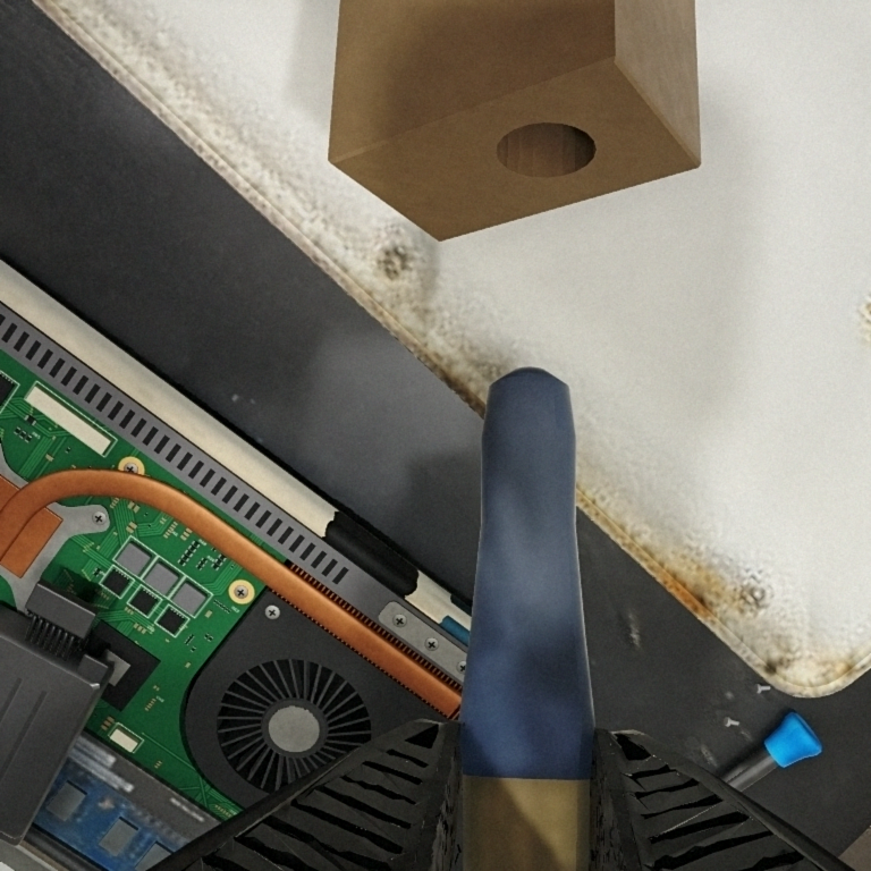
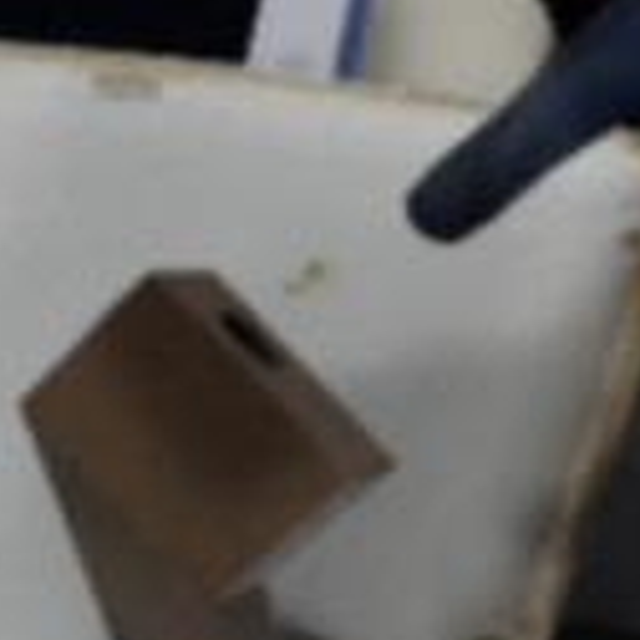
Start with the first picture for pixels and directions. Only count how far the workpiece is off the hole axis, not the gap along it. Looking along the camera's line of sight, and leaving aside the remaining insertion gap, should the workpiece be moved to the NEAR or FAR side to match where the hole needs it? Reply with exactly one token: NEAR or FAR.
NEAR
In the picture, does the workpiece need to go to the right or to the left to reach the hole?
It needs to go to the right.
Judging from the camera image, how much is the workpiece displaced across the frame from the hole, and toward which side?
1.6 mm toward the left
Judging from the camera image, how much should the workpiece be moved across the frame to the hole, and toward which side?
1.6 mm toward the right
